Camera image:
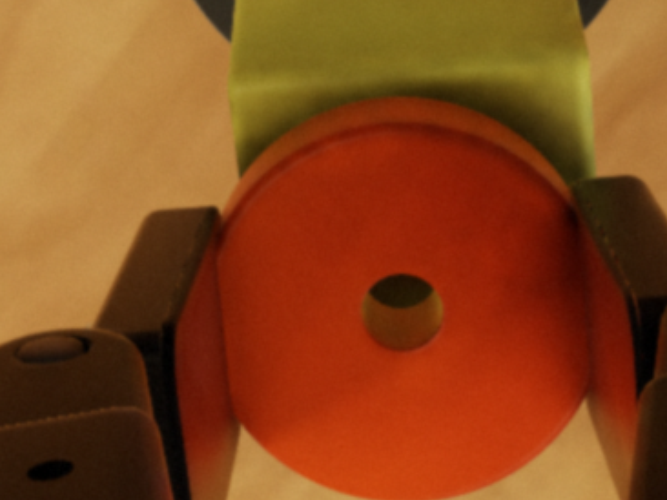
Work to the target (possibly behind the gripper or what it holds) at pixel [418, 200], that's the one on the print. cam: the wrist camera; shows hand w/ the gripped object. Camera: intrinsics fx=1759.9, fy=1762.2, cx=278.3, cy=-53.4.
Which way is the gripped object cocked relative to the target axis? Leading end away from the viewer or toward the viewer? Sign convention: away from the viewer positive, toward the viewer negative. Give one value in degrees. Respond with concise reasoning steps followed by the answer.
If it were straight, the gripped object would be seen about 29° from end-on
It's seen about 22° from end-on
Its rear end leans 29 - 22 = 7° toward the viewer, so its leading end points away from the viewer
Answer: 7
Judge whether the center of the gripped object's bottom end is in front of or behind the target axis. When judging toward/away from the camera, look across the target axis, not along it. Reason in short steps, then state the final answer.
Leading end at [400, 277], target at [418, 200]
Gap along the axis ≈ 3.0 mm
Pushed straight on, it lands at [400, 262]
Its miss has a component of 60.2 px away from the viewer
Scale that way ≈ 9.34 px/mm
Offset = 60.2 / 9.34 = 6.4 mm
Answer: behind
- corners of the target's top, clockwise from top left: [224, 81], [590, 50], [605, 316], [258, 341]
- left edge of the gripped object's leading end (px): [211, 286]
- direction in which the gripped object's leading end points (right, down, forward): [0.05, -0.19, 0.98]
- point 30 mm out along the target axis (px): [430, 372]
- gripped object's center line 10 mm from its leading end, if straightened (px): [403, 332]
